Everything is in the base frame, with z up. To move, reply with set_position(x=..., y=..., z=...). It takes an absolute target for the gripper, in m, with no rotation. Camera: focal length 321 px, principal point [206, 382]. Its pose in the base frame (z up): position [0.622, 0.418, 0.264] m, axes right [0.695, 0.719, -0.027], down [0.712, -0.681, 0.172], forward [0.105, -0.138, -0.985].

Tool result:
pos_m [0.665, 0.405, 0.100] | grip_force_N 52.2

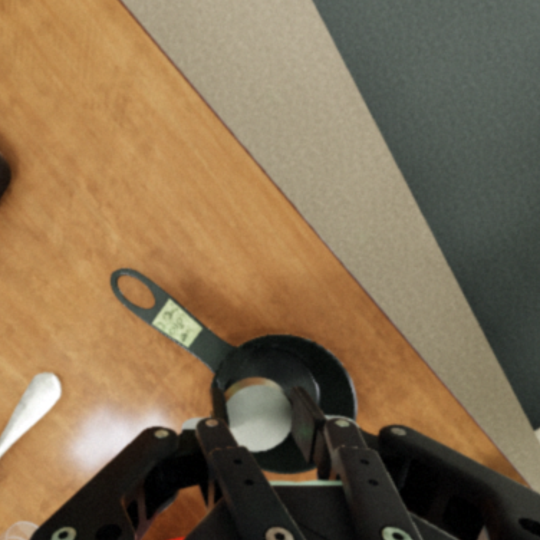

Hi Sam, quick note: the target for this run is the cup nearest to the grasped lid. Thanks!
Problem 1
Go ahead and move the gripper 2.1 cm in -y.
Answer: set_position(x=0.665, y=0.384, z=0.100)

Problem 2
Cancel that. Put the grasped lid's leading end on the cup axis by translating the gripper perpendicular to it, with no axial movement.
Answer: set_position(x=0.680, y=0.418, z=0.100)
